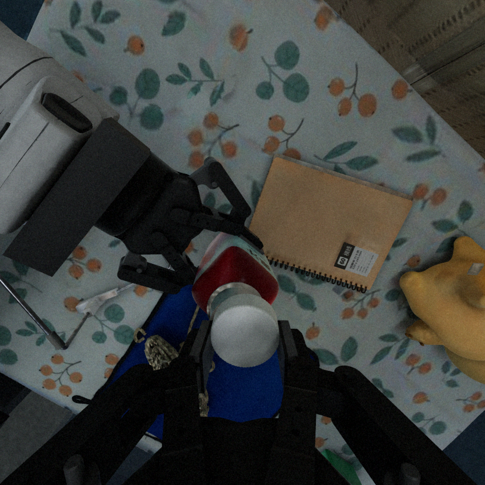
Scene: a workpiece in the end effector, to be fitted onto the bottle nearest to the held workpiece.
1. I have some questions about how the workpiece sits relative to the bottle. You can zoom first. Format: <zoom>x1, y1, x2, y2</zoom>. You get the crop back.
<zoom>180, 260, 310, 390</zoom>
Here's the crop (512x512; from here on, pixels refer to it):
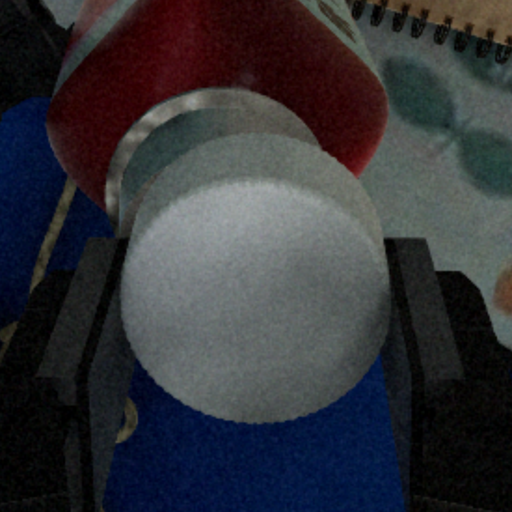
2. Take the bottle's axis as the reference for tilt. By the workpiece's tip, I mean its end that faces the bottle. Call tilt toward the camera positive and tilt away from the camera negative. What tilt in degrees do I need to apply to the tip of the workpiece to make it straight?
+2°
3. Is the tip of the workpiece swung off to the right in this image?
Yes.
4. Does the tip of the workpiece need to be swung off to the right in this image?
No.
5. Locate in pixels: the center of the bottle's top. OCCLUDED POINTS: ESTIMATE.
(219, 244)
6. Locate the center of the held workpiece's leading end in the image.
(257, 249)
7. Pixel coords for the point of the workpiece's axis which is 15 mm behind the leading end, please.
(255, 301)
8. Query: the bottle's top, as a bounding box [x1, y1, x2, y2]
[118, 152, 318, 332]
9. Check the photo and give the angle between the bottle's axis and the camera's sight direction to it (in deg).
31°
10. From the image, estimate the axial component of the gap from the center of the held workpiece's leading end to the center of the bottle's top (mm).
1.8 mm
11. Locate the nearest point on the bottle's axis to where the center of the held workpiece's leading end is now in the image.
(219, 250)
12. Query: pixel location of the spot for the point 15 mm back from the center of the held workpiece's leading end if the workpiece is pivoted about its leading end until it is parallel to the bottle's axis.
(261, 304)
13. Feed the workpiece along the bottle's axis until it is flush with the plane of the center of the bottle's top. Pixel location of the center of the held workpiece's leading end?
(256, 243)
